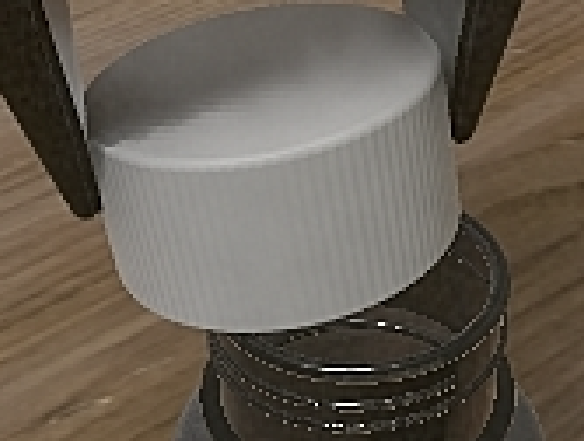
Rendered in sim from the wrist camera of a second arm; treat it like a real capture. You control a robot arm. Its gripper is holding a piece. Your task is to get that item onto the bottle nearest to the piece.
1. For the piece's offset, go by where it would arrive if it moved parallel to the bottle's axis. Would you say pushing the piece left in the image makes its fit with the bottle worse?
Yes
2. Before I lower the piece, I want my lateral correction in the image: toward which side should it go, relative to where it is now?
The right.
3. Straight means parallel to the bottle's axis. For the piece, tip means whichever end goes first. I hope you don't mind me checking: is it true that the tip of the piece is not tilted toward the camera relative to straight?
No
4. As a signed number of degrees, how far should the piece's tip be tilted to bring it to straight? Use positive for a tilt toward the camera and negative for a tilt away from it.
-4°
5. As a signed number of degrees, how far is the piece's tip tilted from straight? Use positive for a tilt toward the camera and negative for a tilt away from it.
+4°
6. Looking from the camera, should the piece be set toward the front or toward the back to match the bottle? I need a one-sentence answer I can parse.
It should be set toward the front.
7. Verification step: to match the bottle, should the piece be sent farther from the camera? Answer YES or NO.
NO
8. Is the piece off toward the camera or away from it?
away
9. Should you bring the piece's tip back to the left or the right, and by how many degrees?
The left, 8°
